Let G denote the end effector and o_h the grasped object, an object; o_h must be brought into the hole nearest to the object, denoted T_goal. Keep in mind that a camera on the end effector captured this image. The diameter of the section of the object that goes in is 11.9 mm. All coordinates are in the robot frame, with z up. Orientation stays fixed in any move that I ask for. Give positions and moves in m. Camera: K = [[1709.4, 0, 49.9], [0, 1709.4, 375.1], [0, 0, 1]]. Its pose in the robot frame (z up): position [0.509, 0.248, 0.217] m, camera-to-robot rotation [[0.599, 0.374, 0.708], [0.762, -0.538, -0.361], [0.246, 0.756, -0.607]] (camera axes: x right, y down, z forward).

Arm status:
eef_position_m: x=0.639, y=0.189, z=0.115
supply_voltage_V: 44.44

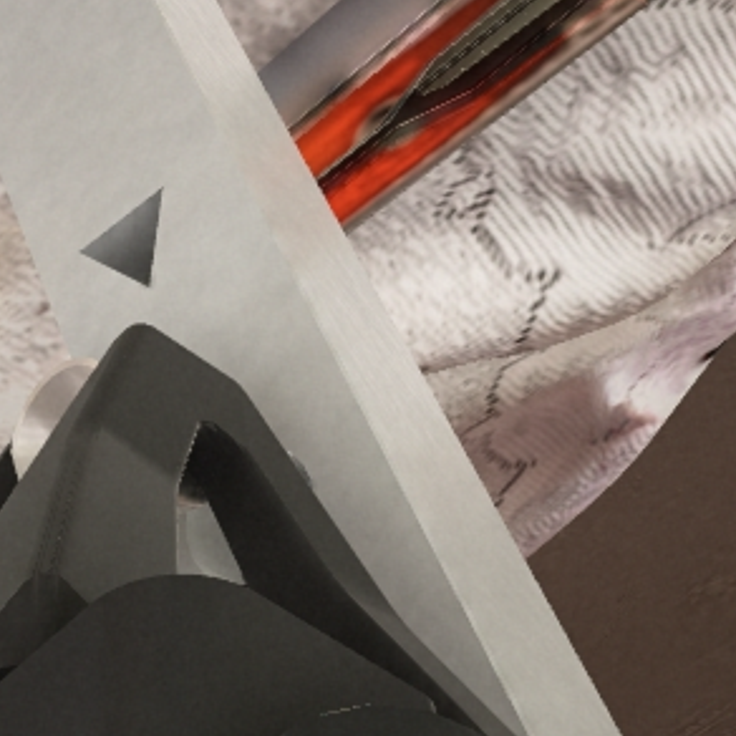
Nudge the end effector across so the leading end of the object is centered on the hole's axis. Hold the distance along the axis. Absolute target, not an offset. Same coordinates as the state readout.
x=0.639, y=0.188, z=0.114
